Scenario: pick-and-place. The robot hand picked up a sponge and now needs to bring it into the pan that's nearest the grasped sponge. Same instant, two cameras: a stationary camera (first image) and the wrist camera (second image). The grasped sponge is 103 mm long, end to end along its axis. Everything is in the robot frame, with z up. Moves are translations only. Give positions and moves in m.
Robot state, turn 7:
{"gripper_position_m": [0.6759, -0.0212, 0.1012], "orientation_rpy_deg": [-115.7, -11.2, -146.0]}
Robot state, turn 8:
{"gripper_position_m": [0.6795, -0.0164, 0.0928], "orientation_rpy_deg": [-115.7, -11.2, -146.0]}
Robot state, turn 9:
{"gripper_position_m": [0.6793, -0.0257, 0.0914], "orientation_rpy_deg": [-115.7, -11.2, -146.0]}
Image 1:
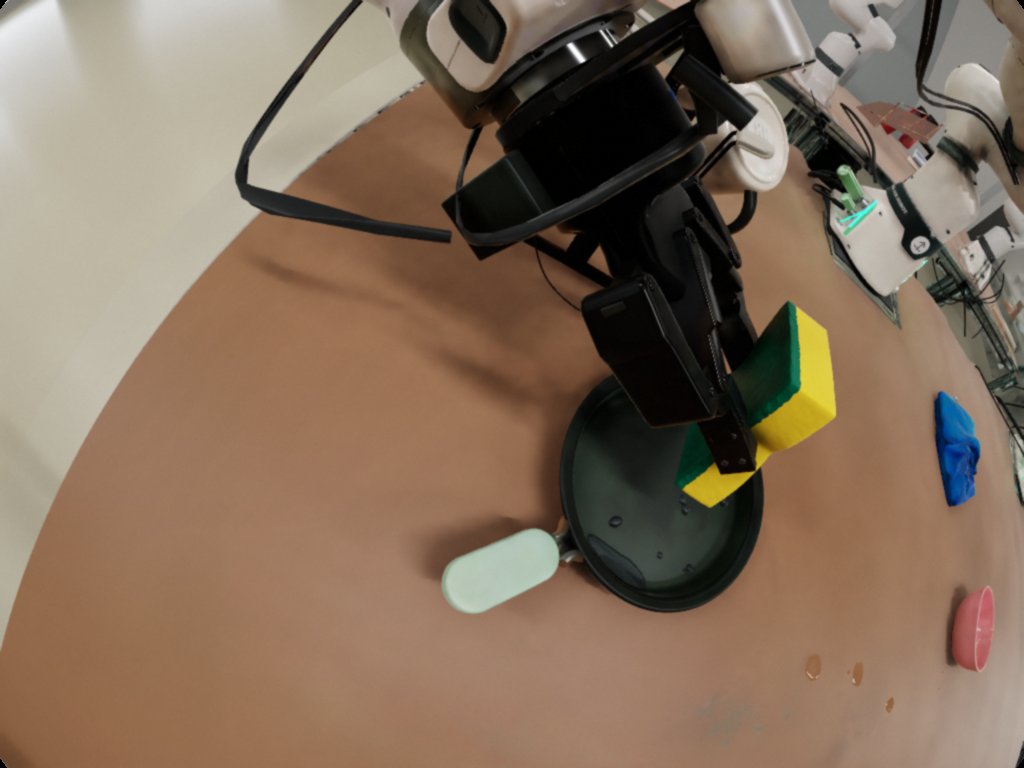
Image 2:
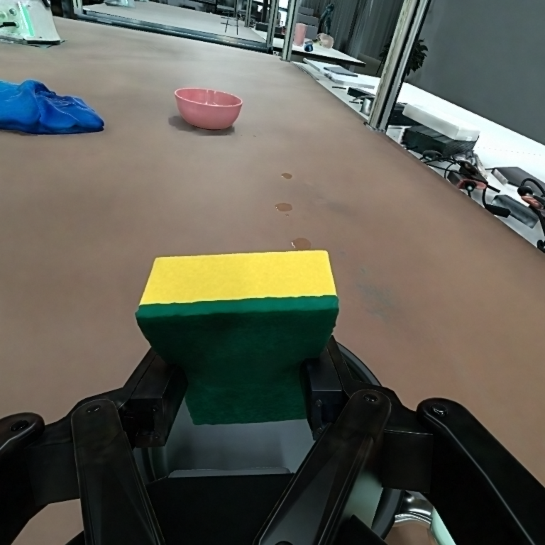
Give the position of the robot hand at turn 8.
[0.6795, -0.0164, 0.0928]
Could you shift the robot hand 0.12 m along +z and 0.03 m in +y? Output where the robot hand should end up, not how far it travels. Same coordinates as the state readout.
[0.6793, 0.0043, 0.2114]
